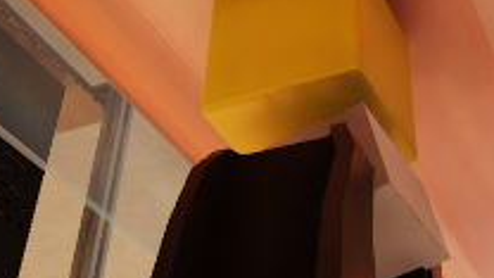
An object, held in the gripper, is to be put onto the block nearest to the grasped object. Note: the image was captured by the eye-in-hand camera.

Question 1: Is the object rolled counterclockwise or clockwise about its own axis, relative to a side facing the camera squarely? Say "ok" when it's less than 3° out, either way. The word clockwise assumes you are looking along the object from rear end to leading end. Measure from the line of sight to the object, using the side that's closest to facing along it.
Counterclockwise

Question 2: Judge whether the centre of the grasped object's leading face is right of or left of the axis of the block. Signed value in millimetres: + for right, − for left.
+0.6

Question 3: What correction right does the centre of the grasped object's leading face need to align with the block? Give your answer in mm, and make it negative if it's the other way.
-0.6

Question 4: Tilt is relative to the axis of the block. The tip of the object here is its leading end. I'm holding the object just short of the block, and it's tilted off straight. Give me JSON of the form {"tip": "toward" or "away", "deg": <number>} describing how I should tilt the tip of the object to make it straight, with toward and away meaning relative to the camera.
{"tip": "toward", "deg": 2}

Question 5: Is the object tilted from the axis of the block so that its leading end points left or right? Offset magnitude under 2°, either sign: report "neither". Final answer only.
Left

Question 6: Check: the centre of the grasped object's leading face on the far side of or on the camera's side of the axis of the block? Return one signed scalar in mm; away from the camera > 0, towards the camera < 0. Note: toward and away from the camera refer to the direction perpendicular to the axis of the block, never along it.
-3.1
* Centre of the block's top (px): (312, 139)
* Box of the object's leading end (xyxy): [193, 101, 423, 250]
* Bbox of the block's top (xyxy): [195, 68, 421, 197]
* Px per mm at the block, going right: 5.8
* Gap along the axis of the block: 10.7 mm
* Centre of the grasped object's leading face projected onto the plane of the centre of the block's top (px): (315, 129)
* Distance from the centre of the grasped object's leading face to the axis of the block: 3.2 mm
